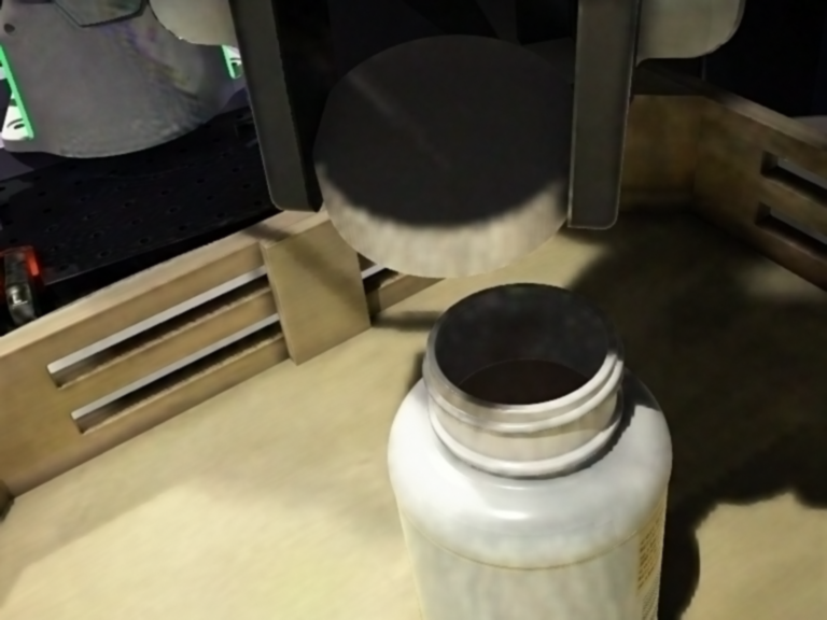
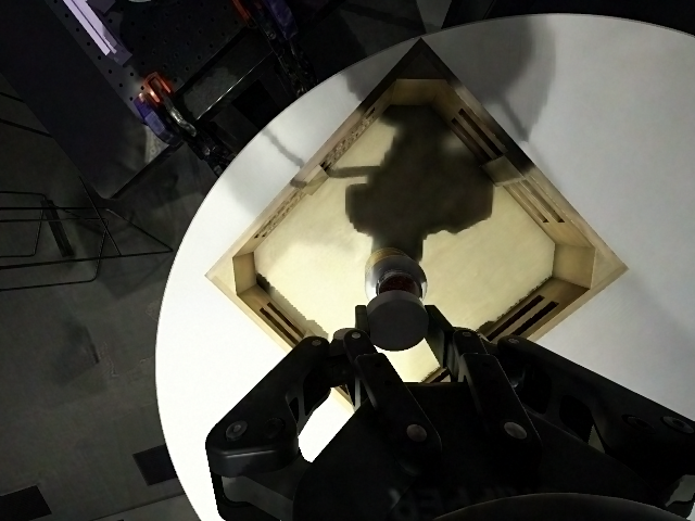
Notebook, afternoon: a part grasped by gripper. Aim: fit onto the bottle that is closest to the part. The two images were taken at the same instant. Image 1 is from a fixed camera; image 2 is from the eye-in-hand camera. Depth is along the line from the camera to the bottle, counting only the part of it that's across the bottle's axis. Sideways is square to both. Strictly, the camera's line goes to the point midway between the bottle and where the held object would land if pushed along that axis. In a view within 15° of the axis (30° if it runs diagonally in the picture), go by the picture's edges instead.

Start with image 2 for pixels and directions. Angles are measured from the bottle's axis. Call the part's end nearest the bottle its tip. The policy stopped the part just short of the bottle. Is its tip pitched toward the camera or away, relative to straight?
Its tip is pitched toward the camera.

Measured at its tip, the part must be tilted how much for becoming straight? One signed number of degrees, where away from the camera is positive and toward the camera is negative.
+15.4°

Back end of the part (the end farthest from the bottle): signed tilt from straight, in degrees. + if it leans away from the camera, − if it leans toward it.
15.4°

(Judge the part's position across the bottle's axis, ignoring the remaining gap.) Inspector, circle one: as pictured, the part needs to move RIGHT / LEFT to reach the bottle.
Right

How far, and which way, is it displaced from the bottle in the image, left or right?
9 mm left

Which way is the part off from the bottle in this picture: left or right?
left
